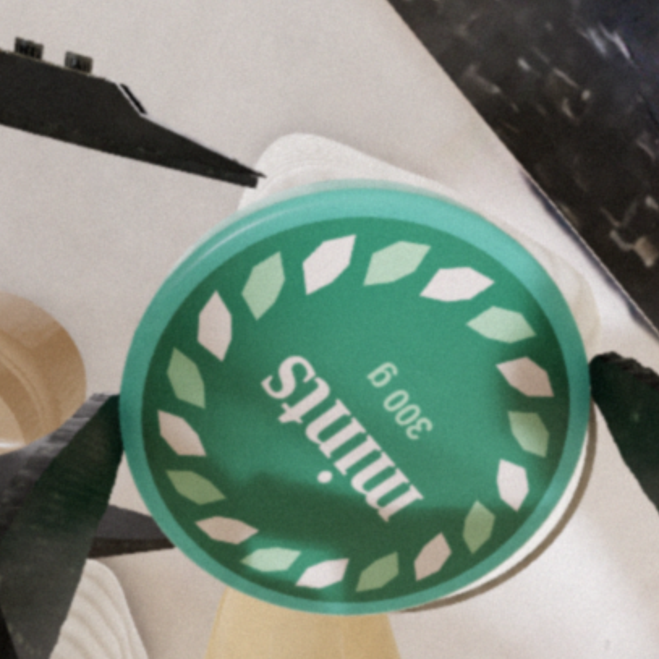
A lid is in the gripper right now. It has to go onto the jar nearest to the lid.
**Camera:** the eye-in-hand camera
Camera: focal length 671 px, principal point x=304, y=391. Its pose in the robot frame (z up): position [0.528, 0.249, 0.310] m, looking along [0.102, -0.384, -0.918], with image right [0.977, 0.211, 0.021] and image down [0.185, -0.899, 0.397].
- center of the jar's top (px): x=405, y=463
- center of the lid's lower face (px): x=350, y=405
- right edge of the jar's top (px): x=598, y=414
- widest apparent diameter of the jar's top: 388 px
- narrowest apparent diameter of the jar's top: 334 px
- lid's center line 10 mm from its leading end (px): x=354, y=427
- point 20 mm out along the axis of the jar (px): x=421, y=513
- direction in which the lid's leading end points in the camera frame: [-0.01, -0.40, 0.92]
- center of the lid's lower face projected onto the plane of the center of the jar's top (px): x=347, y=390
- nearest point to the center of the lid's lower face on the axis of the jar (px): x=411, y=481
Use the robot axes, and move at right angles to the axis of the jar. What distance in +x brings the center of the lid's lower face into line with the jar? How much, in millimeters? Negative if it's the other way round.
16.9
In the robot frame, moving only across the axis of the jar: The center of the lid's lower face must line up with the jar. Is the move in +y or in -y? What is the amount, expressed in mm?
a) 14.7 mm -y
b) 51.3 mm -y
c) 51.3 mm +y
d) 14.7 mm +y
a
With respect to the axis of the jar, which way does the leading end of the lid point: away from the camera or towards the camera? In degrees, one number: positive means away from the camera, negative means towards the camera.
0
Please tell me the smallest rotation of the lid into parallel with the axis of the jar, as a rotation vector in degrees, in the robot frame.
[0, 0, 0]
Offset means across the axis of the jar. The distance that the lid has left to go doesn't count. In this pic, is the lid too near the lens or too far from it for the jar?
Too near
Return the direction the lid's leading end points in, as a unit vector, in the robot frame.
[0.01, 0.00, -1.00]
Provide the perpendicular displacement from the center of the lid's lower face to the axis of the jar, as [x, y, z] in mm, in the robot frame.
[16.9, -14.7, 0.0]
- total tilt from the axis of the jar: 0°
